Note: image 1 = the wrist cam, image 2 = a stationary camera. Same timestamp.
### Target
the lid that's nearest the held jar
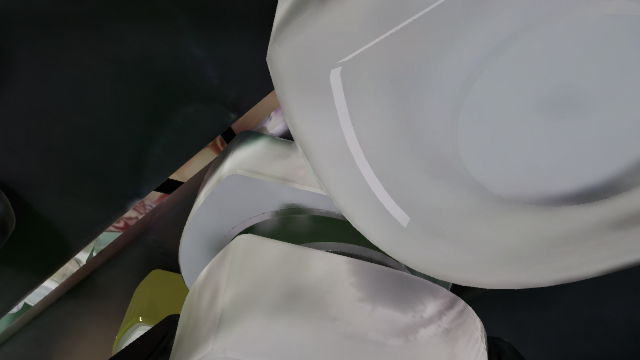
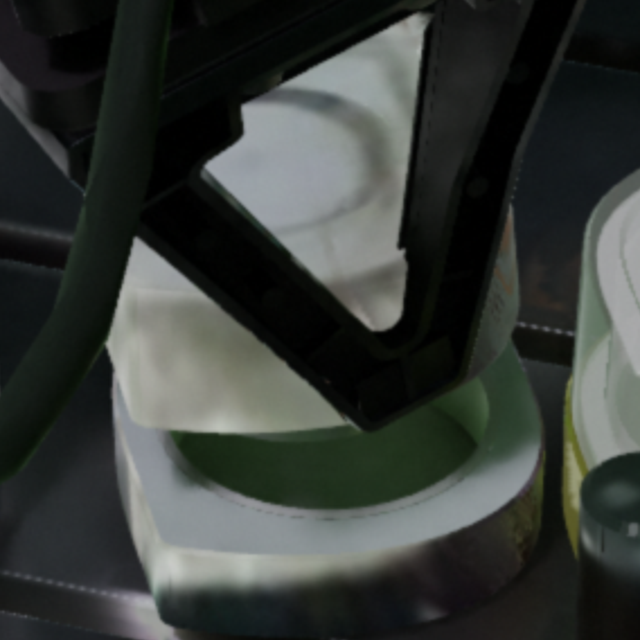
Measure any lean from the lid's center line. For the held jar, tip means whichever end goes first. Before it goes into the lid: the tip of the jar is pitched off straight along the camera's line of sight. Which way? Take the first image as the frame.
Away from the lens
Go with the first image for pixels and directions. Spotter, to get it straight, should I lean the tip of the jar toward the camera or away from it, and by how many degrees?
Toward the camera, 3°
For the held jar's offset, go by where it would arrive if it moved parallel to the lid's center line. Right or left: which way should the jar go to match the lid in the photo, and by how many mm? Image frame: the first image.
Left, 4.5 mm
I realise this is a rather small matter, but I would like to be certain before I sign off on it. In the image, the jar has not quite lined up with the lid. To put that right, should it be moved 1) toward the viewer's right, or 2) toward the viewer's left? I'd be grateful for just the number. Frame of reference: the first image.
2
